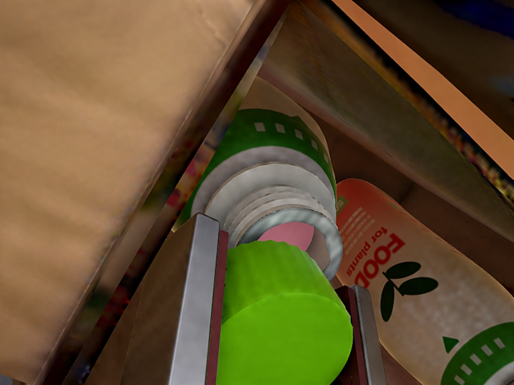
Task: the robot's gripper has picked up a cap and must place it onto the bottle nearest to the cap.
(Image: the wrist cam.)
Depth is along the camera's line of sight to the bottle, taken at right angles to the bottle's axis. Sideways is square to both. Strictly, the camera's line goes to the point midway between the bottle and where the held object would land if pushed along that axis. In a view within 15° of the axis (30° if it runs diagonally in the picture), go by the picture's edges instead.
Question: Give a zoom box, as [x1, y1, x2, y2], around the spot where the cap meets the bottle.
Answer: [80, 75, 390, 385]
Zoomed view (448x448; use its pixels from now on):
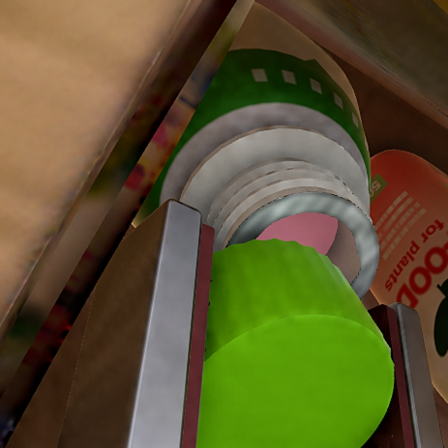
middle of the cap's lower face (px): (252, 330)
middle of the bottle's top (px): (301, 267)
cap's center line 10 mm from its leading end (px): (273, 377)
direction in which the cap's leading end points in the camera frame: [-0.28, -0.41, 0.87]
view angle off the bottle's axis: 36°
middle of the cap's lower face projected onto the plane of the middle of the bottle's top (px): (247, 316)
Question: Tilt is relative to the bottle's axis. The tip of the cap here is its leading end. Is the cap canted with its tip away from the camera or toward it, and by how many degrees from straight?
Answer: Tip toward the camera, 3°
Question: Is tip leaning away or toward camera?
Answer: toward
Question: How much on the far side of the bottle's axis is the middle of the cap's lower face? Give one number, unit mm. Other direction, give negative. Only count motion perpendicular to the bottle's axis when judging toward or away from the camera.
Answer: 4
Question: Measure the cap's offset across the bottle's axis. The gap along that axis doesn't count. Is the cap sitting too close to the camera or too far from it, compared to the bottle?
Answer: Too far
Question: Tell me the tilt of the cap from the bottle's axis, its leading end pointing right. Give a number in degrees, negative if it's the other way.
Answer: -2
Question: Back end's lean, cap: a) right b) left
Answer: a
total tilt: 4°
